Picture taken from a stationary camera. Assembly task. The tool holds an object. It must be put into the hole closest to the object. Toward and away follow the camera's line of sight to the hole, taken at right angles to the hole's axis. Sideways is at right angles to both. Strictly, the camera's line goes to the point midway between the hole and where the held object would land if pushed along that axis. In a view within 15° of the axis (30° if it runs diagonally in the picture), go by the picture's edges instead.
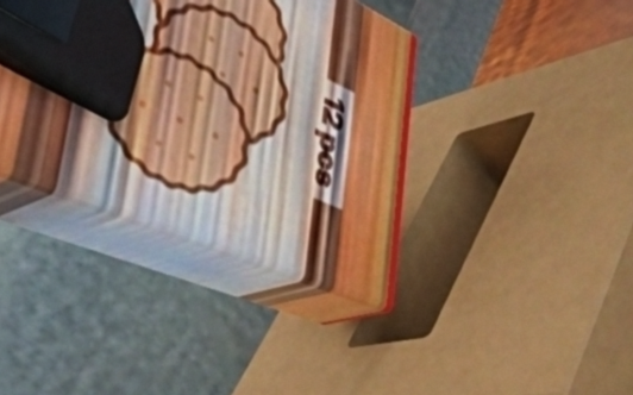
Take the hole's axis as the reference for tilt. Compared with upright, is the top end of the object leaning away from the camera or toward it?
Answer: toward

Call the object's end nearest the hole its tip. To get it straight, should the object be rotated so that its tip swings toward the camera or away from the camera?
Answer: Toward the camera

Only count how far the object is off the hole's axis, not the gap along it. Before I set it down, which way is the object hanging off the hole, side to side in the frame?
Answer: Left

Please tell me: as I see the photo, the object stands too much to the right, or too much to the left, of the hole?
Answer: Too much to the left

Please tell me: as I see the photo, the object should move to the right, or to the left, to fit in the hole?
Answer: To the right

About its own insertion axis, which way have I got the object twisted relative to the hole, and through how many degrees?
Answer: Counterclockwise, through 2 degrees.

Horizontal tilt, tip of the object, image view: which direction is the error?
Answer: Right

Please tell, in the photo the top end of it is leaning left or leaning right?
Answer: left

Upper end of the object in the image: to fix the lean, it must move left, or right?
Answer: right

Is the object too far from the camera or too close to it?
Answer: Too far from the camera, by 4 mm.

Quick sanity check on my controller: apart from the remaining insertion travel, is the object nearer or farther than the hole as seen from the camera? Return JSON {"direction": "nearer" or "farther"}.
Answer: {"direction": "farther"}
